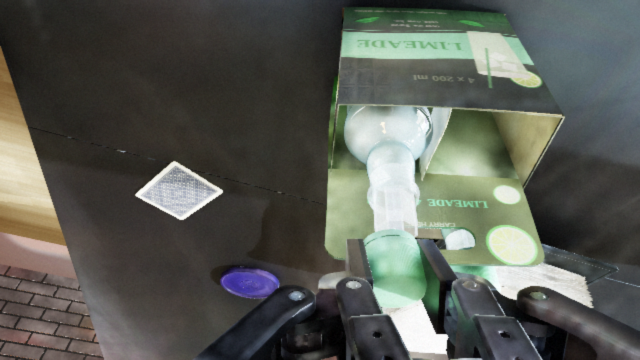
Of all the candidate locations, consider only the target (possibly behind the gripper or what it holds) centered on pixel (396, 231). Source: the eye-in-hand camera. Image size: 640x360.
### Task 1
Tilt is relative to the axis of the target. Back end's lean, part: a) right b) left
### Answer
a

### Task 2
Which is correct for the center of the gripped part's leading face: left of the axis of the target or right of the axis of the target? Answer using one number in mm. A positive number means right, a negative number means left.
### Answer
-3.9

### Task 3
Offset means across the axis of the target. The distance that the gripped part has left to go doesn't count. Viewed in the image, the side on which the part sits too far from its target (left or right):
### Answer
Left

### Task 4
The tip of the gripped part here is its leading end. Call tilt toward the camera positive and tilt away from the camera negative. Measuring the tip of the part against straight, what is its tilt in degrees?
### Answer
-6°

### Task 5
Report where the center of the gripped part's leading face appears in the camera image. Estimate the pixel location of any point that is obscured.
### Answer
(388, 247)

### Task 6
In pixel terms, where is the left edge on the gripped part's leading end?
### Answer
(360, 250)

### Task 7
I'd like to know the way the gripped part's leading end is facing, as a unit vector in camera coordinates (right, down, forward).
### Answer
[0.01, -0.66, 0.75]

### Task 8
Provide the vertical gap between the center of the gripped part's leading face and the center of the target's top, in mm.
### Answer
8.1

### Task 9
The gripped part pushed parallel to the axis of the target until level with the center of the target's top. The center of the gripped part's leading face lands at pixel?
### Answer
(387, 231)
